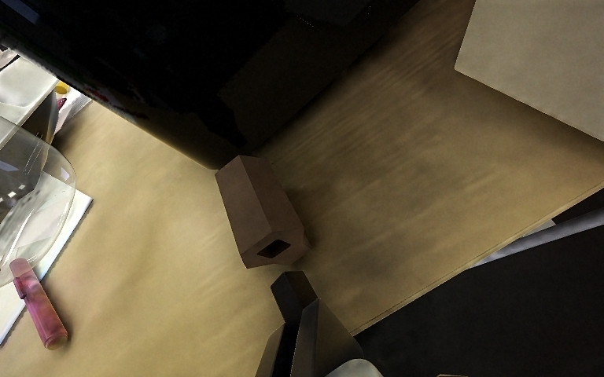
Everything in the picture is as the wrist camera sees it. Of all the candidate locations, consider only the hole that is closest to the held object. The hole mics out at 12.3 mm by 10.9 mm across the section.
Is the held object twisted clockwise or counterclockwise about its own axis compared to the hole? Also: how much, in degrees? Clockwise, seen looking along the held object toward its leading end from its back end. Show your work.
Across its leading end, its midline runs from [279, 285] to [293, 269]
Matched to the hole, that would run from [276, 285] to [296, 269]
So it's rolled about 17° counterclockwise
=> 17° counterclockwise
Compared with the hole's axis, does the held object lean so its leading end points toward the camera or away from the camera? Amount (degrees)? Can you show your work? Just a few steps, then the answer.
Leading end at [286, 277]
10 mm back along its center line: [298, 302]
If it were straight, that would be at [297, 303]
The difference has a component of 0.4 px toward the camera
At about 0.59 px/mm, that's 0.4 / 0.59 = 0.7 mm
Its back end leans asin(0.7 / 10) = 4° that way, so its leading end points away from the camera
=> 4° away
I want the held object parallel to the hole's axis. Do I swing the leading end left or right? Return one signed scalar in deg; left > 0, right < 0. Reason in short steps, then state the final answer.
Leading end at [286, 277]
10 mm back along its center line: [298, 302]
If it were straight, that would be at [297, 303]
The difference has a component of 1.8 px right
At about 2.93 px/mm, that's 1.8 / 2.93 = 0.6 mm
Its back end leans asin(0.6 / 10) = 3° that way, so its leading end points left
=> -3
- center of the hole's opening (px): [274, 249]
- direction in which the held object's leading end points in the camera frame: [-0.48, -0.64, 0.60]
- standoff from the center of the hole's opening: 12.2 mm
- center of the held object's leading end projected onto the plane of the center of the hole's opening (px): [274, 249]
